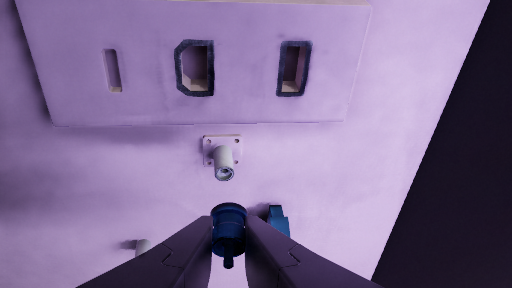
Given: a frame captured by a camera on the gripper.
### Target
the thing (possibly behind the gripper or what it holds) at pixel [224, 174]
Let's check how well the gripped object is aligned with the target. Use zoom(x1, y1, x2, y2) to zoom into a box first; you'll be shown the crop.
zoom(160, 128, 320, 288)
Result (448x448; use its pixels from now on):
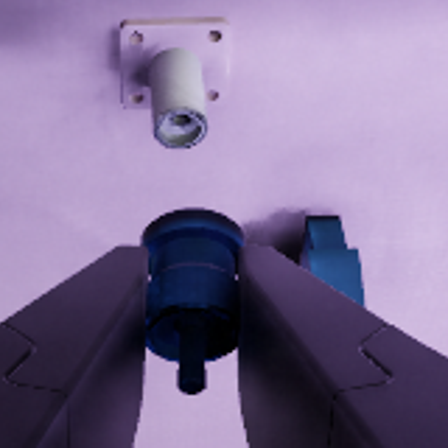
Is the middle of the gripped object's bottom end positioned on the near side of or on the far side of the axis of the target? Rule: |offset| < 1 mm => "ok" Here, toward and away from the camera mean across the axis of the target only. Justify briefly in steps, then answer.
Leading end at (193, 239), target at (180, 130)
Gap along the axis ≈ 24.8 mm
Pushed straight on, it lands at (181, 114)
Its miss has a component of 16.0 px to the near side
Scale that way ≈ 4.94 px/mm
Offset = 16.0 / 4.94 = 3.2 mm
So: Near side
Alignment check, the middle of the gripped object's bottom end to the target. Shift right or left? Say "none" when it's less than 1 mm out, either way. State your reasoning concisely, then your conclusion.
Leading end at (193, 239), target at (180, 130)
Gap along the axis ≈ 24.8 mm
Pushed straight on, it lands at (181, 114)
Its miss has a component of 2.6 px right
Scale that way ≈ 6.69 px/mm
Offset = 2.6 / 6.69 = 0.4 mm
So: none
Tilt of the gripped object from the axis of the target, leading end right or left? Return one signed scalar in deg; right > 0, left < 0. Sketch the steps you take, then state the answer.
Leading end at (193, 239)
20 mm back along its center line: (191, 374)
If it were straight, that would be at (205, 368)
The difference has a component of 13.6 px left
At about 8.54 px/mm, that's 13.6 / 8.54 = 1.6 mm
Its rear end leans asin(1.6 / 20) = 5° that way, so its leading end points right
So: +5
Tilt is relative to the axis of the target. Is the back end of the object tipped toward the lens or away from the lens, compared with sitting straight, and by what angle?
Away from the lens, 3°
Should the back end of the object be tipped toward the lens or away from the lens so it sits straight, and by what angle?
Toward the lens, 3°
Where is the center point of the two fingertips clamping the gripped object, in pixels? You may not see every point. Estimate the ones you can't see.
(202, 270)
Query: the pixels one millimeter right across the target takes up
6.6
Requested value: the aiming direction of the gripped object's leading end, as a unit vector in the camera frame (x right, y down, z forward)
[-0.04, -0.66, 0.75]
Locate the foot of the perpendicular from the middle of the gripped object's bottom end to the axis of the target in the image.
(191, 256)
